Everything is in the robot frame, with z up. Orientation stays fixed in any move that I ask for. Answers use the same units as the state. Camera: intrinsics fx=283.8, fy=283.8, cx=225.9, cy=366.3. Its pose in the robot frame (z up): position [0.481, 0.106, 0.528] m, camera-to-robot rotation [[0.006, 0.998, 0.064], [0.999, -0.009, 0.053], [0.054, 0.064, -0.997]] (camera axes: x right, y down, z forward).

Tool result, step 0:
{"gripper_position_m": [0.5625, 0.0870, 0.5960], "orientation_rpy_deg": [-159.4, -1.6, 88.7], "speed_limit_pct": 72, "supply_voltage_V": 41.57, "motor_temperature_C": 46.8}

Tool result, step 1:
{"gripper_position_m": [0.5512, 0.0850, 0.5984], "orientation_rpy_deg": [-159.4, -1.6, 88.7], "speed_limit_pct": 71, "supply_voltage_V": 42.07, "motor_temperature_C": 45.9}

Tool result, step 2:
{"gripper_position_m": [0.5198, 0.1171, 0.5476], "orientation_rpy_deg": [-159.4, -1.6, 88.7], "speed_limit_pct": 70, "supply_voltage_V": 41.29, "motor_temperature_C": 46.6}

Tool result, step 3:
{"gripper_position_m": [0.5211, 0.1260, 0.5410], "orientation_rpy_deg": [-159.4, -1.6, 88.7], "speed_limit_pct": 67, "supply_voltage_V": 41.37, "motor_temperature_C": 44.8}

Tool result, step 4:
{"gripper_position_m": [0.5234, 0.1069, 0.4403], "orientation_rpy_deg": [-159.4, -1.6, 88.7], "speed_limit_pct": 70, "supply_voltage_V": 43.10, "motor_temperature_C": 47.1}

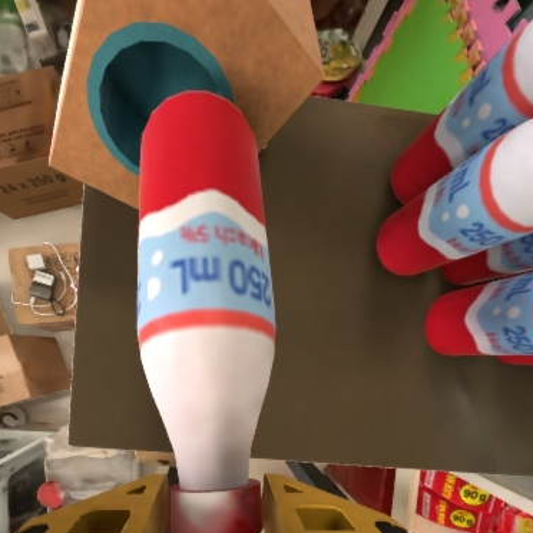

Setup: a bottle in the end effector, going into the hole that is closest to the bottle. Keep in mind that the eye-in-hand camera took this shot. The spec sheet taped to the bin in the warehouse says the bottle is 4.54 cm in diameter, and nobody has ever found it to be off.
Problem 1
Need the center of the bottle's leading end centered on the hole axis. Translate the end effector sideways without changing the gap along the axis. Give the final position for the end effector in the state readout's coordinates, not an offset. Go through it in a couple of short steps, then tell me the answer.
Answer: Now at [0.5234, 0.1069, 0.4403]
Move by [-0.0014, -0.0131, 0.0048]
x: 0.5234 - 0.0014 = 0.5220
y: 0.1069 - 0.0131 = 0.0938
z: 0.4403 + 0.0048 = 0.4451
=> [0.5220, 0.0938, 0.4451]

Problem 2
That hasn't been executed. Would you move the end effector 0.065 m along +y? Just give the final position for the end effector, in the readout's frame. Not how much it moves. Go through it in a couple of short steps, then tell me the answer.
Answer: Now at [0.5234, 0.1069, 0.4403]
Move by [0.0000, 0.0650, 0.0000]
x: 0.5234 + 0.0000 = 0.5234
y: 0.1069 + 0.0650 = 0.1719
z: 0.4403 + 0.0000 = 0.4403
=> [0.5234, 0.1719, 0.4403]

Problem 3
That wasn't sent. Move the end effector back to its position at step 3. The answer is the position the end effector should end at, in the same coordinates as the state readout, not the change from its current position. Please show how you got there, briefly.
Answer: Now at [0.5234, 0.1069, 0.4403]
Move by [-0.0023, 0.0191, 0.1007]
x: 0.5234 - 0.0023 = 0.5211
y: 0.1069 + 0.0191 = 0.1260
z: 0.4403 + 0.1007 = 0.5410
=> [0.5211, 0.1260, 0.5410]
